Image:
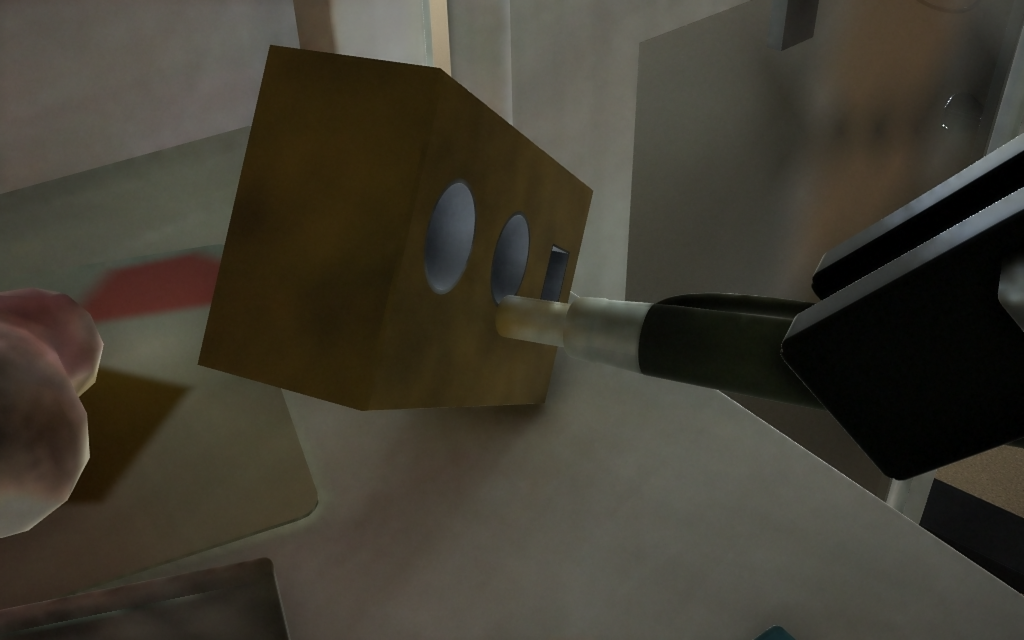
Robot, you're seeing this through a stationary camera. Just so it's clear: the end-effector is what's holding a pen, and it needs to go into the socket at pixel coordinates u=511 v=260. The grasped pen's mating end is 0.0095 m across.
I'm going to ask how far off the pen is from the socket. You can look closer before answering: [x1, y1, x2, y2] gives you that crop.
[370, 130, 700, 460]
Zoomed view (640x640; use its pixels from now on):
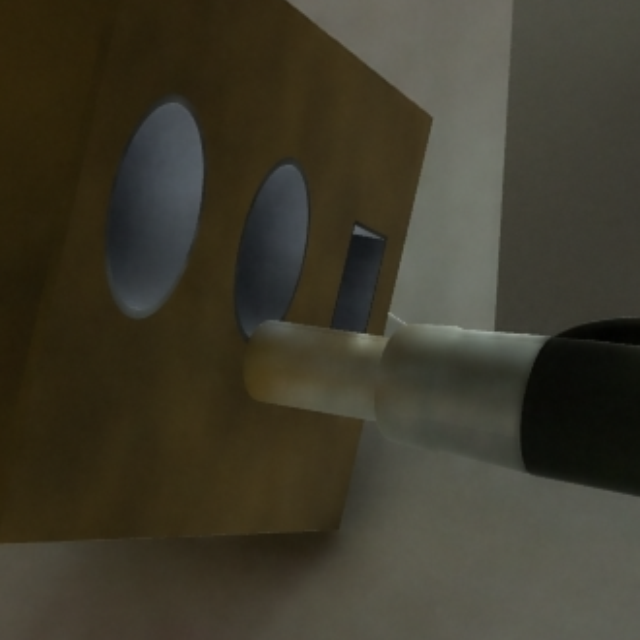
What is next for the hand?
Tilt the pen's rear end 3° down in the image and 6° away from the camera, pivoting on its leading end. Shift the pen 8 mm up in the image and 4 mm away from the camera. Then slide it straight in.
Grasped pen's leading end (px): (260, 359)
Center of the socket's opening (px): (273, 252)
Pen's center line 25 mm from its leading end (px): (582, 412)
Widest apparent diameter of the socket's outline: 178 px
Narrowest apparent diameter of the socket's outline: 62 px
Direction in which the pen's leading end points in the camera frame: [-0.89, -0.15, 0.44]
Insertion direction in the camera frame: [-0.92, -0.21, 0.34]
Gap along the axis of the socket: 2 mm
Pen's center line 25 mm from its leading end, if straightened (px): (587, 434)
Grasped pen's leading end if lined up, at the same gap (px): (300, 258)
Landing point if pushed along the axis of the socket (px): (232, 353)
